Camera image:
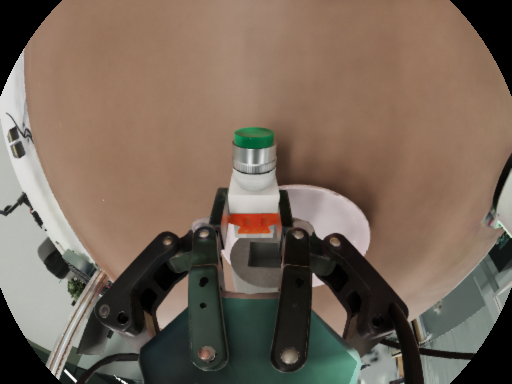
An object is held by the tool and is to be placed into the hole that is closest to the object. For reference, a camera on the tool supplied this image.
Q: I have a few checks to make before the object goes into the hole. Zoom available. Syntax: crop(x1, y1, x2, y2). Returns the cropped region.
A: crop(150, 80, 340, 270)
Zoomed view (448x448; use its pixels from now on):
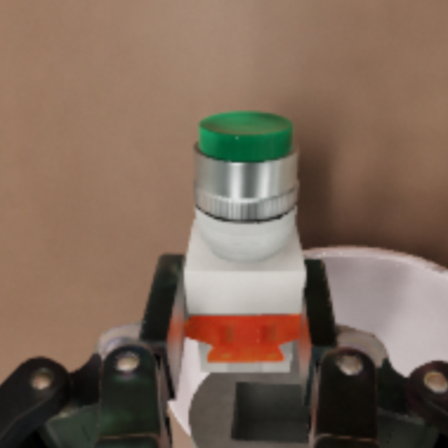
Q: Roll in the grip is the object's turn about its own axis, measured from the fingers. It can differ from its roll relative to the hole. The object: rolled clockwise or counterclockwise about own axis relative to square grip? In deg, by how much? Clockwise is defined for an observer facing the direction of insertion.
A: Counterclockwise, 1°
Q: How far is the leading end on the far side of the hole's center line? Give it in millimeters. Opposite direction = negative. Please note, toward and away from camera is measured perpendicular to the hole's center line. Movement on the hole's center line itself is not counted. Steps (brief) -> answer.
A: Leading end at [245, 361], hole at [278, 411]
Gap along the axis ≈ 28.9 mm
Pushed straight in, it lands at [244, 412]
Its miss has a component of 2.6 px to the near side
Scale that way ≈ 2.0 px/mm
Offset = 2.6 / 2.0 = 1.3 mm
Answer: -1.3
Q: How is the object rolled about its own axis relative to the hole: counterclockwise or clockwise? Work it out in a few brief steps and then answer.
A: Across its leading end, its midline runs from [201, 361] to [288, 361]
Matched to the hole, that would run from [201, 359] to [288, 363]
So it's rolled about 5° counterclockwise
Answer: Counterclockwise
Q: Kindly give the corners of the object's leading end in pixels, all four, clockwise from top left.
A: [202, 351], [287, 350], [289, 372], [200, 372]
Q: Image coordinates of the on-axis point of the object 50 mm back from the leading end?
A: [245, 235]
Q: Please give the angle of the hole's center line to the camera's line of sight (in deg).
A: 38°
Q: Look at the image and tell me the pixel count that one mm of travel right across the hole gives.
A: 2.6
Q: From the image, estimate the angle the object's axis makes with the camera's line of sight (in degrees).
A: 44°
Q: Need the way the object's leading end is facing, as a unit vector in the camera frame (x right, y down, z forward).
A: [-0.01, 0.83, 0.56]
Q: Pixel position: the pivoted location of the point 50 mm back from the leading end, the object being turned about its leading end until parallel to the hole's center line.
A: [246, 234]
